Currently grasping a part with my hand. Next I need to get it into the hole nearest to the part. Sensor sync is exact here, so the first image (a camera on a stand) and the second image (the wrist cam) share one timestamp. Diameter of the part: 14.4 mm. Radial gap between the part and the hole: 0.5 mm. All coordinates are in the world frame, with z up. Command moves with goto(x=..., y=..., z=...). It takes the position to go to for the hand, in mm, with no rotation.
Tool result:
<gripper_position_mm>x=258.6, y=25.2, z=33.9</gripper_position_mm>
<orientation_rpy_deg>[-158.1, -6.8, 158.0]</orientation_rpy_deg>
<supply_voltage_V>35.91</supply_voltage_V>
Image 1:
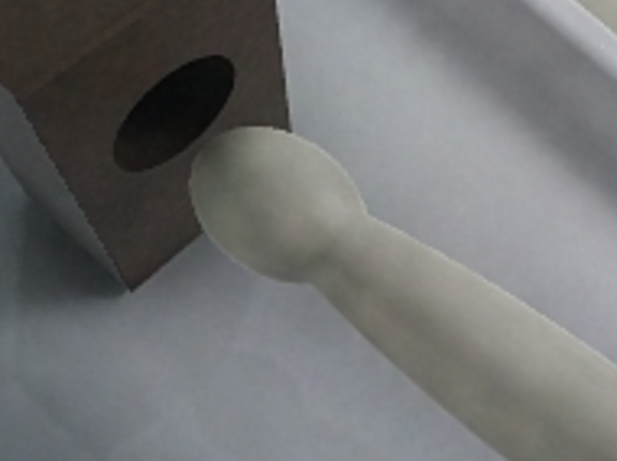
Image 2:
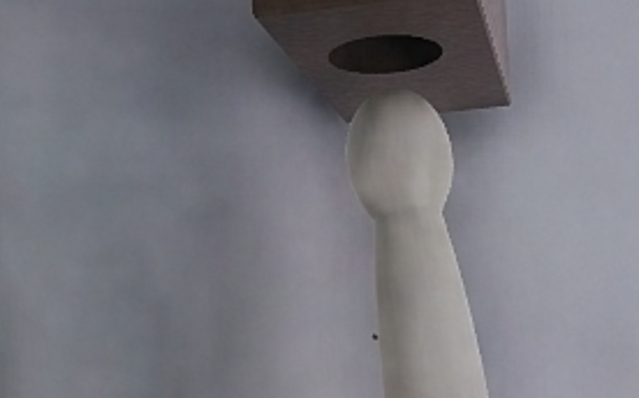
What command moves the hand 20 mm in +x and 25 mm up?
goto(x=278.6, y=25.2, z=58.9)
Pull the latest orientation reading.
[-158.1, -6.8, 158.0]
